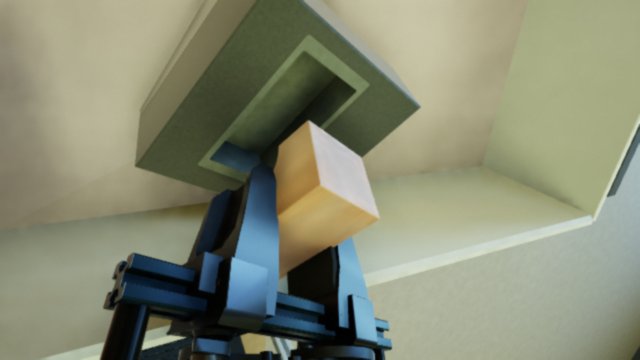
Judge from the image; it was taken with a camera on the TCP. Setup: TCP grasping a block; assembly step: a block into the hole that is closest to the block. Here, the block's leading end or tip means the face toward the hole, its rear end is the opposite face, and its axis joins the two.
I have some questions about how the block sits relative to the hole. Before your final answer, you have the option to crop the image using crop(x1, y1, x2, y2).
crop(120, 0, 460, 340)
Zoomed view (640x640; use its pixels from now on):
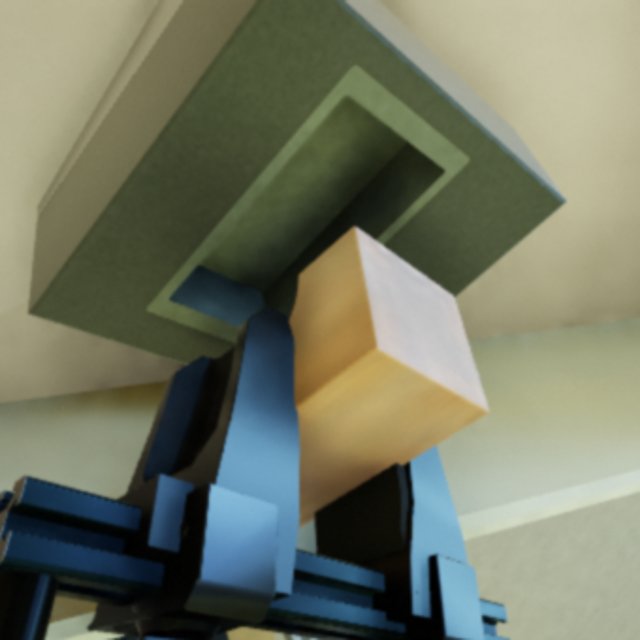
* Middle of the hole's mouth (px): x=303, y=236
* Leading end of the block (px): x=304, y=344
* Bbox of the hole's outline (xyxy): [167, 93, 446, 340]
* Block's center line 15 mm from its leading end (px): x=309, y=402
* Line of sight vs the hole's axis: 41 degrees
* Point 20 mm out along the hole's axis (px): x=322, y=300
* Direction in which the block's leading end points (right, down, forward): [-0.14, -0.75, 0.65]
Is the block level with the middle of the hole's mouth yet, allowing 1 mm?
No
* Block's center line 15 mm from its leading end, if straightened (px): x=318, y=401
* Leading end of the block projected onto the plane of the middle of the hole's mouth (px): x=286, y=275
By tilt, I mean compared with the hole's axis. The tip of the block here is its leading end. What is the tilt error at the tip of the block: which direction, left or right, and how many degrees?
Right, 7°
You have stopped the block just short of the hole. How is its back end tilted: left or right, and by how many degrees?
Left, 7°
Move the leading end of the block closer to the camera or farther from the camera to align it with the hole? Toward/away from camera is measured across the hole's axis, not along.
Closer
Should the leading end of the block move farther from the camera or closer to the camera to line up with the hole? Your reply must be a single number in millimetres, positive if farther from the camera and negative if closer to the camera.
-10.0
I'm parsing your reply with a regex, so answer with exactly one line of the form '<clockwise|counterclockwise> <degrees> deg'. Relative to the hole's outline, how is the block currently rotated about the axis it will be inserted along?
clockwise 2 deg
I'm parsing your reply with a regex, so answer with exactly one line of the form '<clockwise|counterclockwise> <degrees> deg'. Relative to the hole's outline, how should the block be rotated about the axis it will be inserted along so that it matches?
counterclockwise 2 deg
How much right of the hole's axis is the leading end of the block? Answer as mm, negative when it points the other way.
-6.2
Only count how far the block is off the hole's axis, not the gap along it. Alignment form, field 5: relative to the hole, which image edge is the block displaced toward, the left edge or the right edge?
Left edge
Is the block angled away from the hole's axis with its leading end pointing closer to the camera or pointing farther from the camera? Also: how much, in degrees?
2 degrees farther
